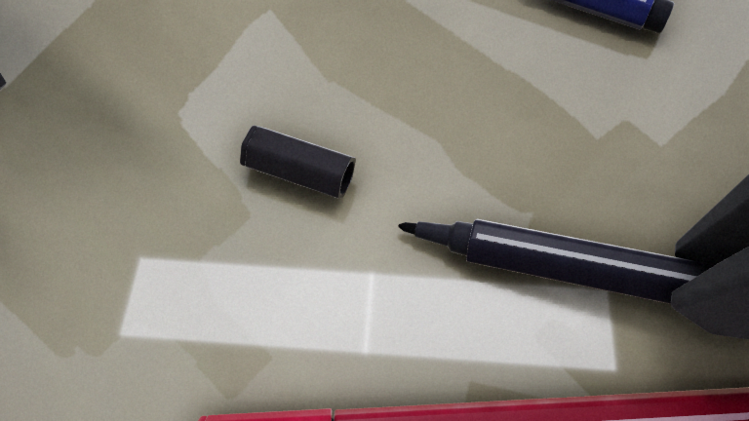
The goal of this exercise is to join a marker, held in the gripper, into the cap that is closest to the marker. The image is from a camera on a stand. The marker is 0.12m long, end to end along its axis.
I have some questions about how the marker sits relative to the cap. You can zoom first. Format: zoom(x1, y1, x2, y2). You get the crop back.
zoom(290, 50, 550, 310)
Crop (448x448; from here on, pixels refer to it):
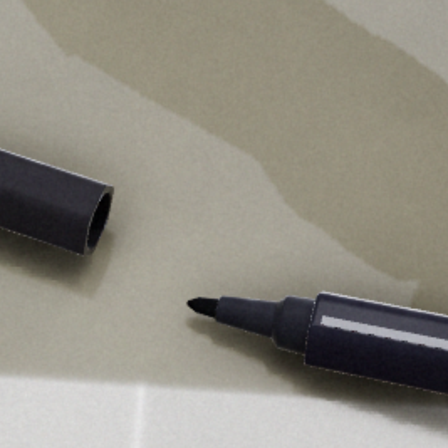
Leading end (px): [186, 302]
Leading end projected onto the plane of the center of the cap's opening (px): [82, 267]
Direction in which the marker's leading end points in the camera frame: [-0.96, -0.19, 0.22]
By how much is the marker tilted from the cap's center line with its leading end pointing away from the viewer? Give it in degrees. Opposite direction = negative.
3
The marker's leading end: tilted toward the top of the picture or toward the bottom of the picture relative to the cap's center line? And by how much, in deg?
Down, 8°
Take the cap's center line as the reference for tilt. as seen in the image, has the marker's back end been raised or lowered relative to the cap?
it's been raised.
